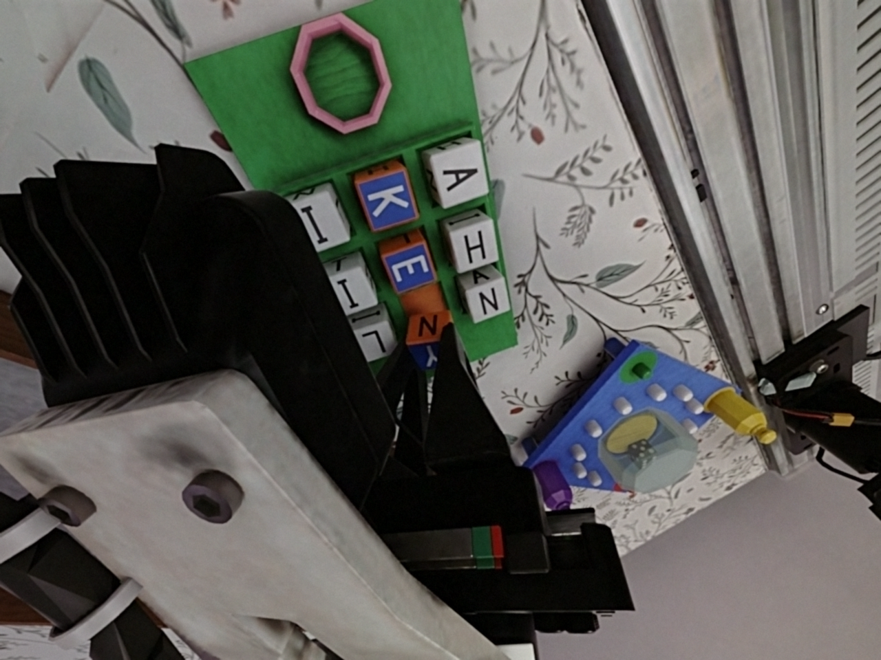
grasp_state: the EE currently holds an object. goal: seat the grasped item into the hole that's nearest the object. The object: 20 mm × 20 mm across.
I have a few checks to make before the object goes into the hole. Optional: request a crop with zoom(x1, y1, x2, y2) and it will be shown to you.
zoom(350, 240, 470, 360)
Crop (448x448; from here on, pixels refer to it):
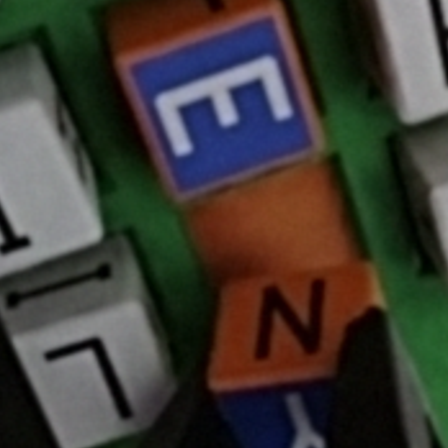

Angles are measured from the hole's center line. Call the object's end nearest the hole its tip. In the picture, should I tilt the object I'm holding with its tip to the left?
Yes

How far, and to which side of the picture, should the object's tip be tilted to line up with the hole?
18° to the left

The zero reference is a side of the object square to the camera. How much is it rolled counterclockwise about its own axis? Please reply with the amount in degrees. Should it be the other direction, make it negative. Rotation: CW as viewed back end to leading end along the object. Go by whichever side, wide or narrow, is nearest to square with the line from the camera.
17

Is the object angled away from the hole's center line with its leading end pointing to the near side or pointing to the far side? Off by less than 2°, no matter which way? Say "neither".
near side

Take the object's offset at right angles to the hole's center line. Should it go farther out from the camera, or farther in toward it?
Farther in toward the camera, 4 mm.

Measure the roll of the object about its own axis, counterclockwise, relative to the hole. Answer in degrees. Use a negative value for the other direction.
-2

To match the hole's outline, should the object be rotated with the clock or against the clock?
against

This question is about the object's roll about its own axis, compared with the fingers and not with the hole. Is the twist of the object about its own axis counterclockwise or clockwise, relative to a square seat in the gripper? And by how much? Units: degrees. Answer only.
8° clockwise
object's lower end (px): (314, 322)
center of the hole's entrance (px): (281, 253)
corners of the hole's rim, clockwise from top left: (173, 212), (337, 153), (379, 290), (228, 346)
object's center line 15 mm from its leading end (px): (307, 403)
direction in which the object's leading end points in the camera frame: [0.04, -0.68, 0.73]
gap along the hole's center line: 13 mm
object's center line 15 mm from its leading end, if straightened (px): (340, 385)
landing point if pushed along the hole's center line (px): (295, 276)
